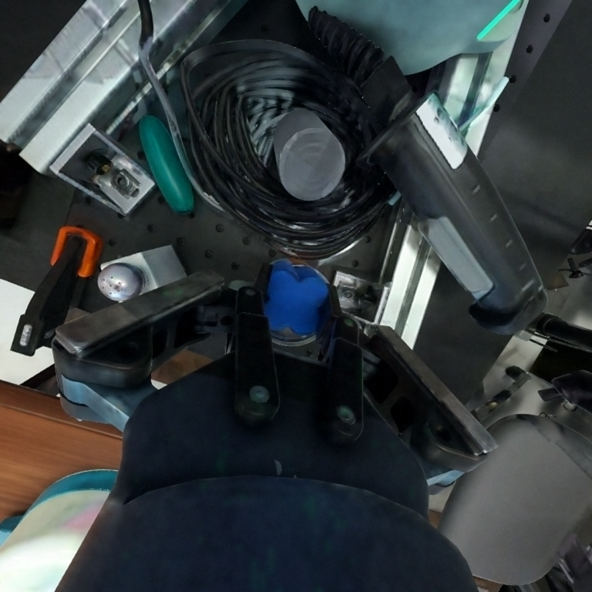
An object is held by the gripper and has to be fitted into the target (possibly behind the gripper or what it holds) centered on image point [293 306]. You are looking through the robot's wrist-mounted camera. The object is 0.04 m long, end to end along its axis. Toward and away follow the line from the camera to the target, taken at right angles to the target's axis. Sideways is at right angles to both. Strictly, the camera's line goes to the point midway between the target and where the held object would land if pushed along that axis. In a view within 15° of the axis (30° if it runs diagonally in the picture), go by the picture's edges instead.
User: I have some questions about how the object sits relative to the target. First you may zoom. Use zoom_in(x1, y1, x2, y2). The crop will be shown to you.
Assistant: zoom_in(220, 170, 450, 400)
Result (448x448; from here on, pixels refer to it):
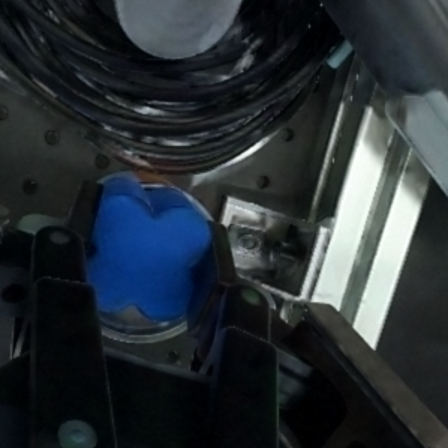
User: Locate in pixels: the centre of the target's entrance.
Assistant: (144, 265)
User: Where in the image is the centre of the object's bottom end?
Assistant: (138, 229)
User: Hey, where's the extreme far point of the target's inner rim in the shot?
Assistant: (170, 329)
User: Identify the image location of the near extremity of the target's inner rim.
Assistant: (115, 197)
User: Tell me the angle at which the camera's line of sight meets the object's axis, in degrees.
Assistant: 13
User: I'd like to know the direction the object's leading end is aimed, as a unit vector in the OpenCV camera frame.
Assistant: [-0.06, -0.26, 0.96]
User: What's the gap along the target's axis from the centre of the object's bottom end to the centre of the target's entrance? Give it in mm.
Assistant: 2 mm
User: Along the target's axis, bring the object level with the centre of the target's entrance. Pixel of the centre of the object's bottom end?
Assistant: (137, 228)
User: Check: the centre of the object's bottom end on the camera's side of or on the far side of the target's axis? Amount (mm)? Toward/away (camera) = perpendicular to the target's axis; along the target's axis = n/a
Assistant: 15 mm to the camera's side
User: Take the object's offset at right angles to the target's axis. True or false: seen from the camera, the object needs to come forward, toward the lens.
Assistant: False
